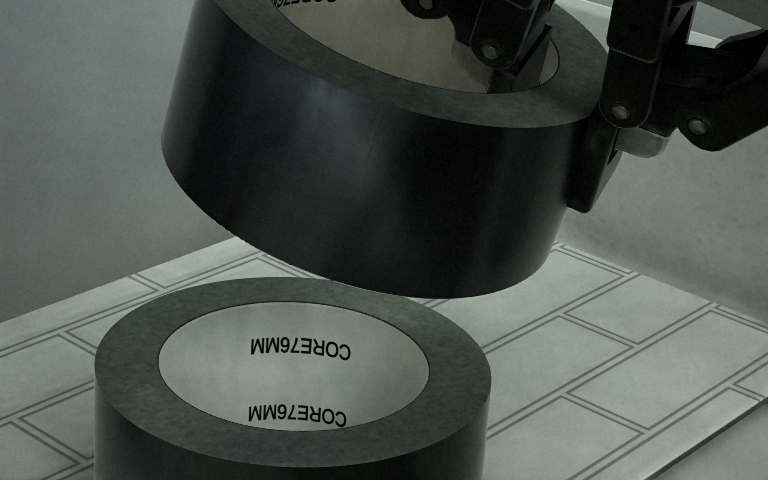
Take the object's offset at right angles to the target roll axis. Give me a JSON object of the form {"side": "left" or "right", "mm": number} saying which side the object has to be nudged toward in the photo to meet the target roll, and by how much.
{"side": "left", "mm": 15.5}
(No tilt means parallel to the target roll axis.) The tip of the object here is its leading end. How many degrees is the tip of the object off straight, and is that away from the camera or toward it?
7°, away from the camera
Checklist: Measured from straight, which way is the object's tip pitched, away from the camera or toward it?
The tip is pitched 7° away from the camera.
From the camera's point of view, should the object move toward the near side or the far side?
Toward the far side.
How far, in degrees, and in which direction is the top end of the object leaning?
12° to the right
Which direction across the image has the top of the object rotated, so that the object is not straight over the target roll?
Right
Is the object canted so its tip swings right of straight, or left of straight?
Left
